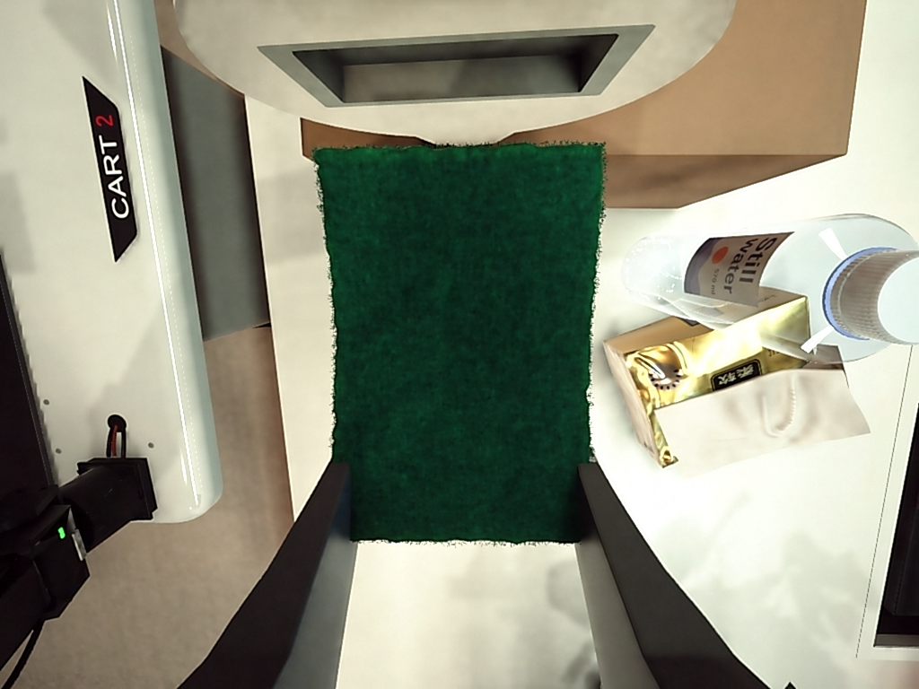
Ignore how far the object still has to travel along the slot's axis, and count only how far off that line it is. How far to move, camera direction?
5 mm away from the camera.
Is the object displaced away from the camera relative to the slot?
No
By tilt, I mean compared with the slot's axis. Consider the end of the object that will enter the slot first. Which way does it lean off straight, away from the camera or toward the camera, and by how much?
Away from the camera, 3°
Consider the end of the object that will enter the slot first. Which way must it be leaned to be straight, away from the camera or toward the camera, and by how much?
Toward the camera, 3°
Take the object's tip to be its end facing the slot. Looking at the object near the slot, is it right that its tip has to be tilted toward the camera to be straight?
Yes
